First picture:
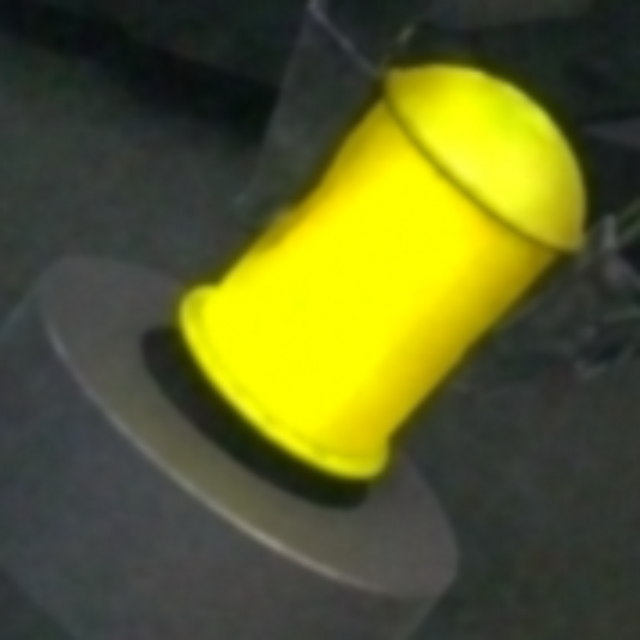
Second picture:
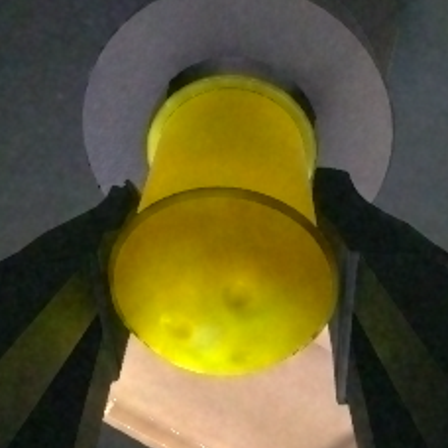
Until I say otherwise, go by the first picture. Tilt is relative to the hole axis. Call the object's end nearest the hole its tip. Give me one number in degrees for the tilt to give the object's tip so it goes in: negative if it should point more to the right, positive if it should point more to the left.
-4°
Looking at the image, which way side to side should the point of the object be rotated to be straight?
Right
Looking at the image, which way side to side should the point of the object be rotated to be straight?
Right
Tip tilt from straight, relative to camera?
4° away from the camera.
